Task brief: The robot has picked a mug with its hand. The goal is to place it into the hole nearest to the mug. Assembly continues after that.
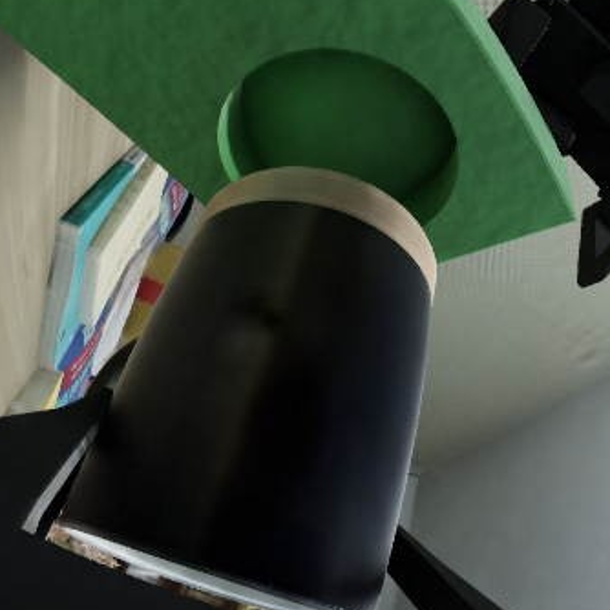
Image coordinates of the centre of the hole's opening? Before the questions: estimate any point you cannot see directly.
[334, 158]

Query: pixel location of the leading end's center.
[315, 256]

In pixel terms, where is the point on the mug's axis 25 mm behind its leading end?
[296, 318]

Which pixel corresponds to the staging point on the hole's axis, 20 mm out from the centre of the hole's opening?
[322, 196]

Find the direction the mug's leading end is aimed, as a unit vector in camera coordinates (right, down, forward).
[0.30, -0.83, 0.47]

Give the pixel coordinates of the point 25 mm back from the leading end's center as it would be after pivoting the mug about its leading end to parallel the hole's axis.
[297, 316]

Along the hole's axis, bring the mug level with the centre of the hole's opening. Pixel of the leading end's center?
[332, 202]

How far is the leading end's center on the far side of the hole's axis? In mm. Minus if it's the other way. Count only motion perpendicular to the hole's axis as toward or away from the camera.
18.9

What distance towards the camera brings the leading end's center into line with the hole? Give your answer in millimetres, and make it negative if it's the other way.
18.9

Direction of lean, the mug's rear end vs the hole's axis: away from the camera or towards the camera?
away

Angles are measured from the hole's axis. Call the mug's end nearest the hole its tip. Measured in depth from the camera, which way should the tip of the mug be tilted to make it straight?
Away from the camera

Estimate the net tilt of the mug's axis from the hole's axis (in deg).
2
